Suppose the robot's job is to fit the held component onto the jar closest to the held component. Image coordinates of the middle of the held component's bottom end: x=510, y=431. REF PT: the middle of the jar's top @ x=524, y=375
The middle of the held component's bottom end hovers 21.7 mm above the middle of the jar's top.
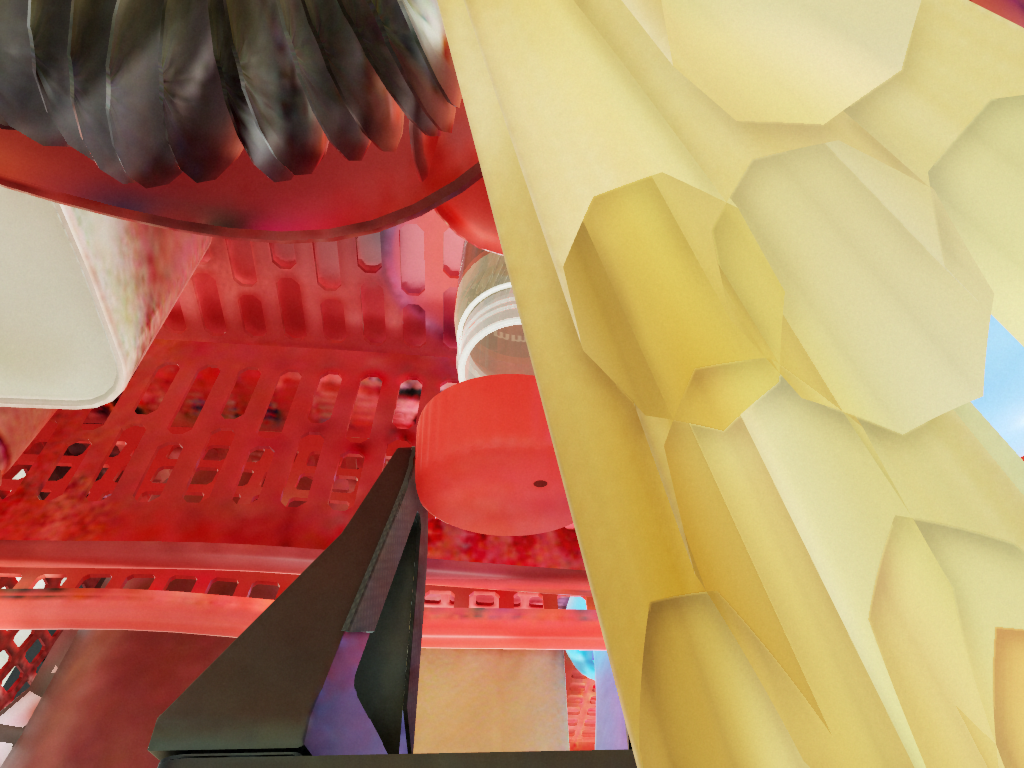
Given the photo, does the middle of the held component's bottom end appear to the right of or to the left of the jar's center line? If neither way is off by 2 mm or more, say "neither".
Left

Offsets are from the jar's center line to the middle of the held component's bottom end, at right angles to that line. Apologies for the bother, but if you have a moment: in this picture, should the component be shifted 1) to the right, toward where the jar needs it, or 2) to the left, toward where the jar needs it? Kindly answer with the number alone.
1

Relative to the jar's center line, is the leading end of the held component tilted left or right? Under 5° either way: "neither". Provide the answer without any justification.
neither

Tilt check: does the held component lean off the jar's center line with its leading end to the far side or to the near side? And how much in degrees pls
14° to the near side

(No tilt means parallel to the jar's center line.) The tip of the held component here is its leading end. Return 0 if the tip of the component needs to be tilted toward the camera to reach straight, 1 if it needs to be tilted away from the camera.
1
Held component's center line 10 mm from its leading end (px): x=510, y=468
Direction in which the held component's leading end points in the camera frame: [0.00, -0.79, 0.62]
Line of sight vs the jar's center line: 37°
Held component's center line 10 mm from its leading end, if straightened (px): x=509, y=461
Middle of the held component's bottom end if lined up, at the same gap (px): x=525, y=432
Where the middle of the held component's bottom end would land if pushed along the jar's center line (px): x=511, y=375
